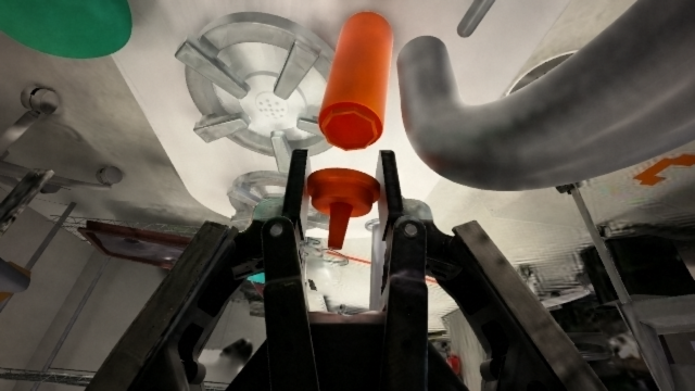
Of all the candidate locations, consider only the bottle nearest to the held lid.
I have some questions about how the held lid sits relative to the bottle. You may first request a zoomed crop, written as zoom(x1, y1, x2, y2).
zoom(240, 40, 490, 290)
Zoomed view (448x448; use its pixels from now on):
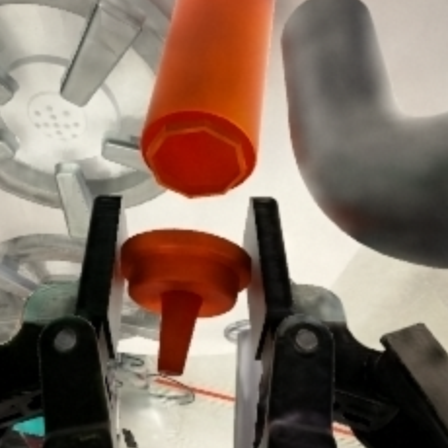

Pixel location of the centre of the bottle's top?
(195, 165)

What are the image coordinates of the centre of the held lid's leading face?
(186, 258)

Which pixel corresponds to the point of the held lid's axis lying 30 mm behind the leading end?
(177, 370)

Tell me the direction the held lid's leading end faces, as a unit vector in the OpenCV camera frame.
[0.07, -0.91, 0.40]

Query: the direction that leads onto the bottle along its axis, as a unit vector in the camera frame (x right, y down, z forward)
[0.08, -0.84, 0.54]

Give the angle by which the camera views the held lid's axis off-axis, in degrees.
64°

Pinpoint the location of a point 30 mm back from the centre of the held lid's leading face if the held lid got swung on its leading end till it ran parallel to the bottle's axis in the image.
(175, 363)

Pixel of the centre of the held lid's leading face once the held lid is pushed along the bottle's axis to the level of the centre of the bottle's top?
(194, 172)

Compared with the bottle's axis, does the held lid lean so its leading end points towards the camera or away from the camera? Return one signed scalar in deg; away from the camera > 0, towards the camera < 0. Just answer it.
-9

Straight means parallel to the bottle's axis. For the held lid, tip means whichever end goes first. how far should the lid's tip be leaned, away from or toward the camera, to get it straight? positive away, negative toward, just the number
+9°

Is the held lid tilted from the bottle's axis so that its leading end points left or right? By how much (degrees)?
left, 1°

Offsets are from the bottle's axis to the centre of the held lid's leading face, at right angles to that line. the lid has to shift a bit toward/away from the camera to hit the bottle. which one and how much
toward, 2.7 mm

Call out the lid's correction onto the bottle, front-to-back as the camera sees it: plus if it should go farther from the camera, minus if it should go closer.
-2.7 mm
